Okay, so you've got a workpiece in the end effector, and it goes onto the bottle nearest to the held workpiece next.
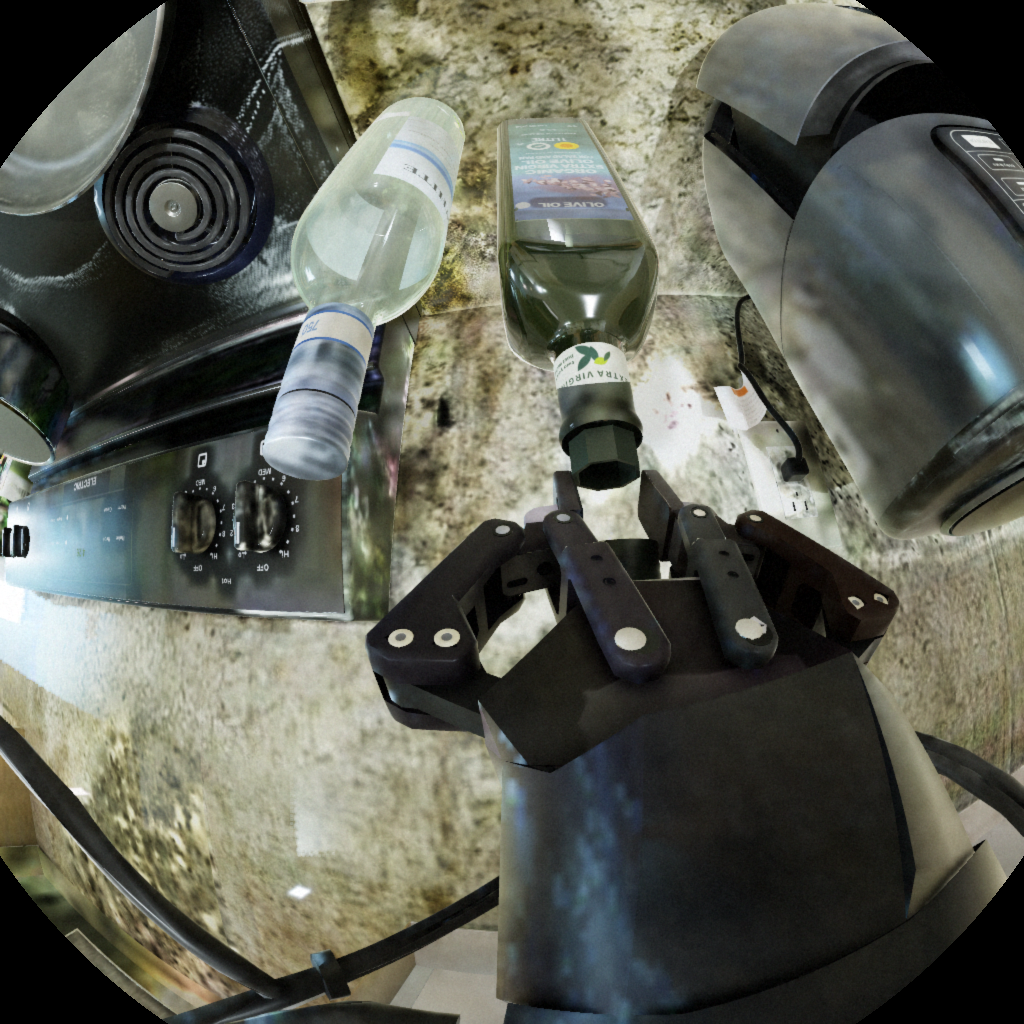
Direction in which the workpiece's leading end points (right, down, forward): [-0.03, -0.97, 0.24]

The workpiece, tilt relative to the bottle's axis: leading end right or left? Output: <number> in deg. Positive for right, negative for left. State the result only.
2

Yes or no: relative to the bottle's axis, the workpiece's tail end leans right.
No
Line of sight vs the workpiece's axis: 81°

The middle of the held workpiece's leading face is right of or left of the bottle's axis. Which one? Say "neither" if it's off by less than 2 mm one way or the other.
neither

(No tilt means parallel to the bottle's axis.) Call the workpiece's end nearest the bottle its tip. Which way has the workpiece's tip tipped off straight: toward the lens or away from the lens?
Toward the lens, by 8°.

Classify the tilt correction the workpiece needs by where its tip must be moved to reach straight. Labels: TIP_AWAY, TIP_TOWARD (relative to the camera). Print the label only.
TIP_AWAY
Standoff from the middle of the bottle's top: 22.8 mm
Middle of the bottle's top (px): [606, 476]
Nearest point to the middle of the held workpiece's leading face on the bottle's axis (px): [614, 536]
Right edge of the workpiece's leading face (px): [658, 542]
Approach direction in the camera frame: [-0.03, -0.93, 0.37]
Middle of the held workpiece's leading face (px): [616, 546]

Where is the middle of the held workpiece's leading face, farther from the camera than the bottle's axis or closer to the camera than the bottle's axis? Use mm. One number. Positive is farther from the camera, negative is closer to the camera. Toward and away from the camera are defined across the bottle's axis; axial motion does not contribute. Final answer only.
11.9

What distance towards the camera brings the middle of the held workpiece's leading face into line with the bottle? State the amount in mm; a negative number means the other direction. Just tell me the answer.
11.9
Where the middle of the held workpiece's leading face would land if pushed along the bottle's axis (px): [609, 489]
